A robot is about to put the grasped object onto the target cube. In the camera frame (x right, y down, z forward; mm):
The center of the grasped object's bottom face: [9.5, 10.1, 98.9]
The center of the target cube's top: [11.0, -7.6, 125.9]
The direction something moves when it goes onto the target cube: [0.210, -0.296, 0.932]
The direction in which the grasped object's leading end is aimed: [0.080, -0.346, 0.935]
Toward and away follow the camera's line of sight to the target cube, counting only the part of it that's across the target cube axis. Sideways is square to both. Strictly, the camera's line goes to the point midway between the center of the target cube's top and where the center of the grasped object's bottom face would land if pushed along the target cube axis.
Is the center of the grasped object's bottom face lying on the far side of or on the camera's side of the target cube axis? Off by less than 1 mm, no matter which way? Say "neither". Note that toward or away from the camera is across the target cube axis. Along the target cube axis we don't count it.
Far side
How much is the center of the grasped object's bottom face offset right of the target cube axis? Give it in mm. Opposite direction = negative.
7.7
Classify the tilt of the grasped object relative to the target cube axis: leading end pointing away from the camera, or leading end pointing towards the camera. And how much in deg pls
0 degrees
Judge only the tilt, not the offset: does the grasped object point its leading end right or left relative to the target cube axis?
Left
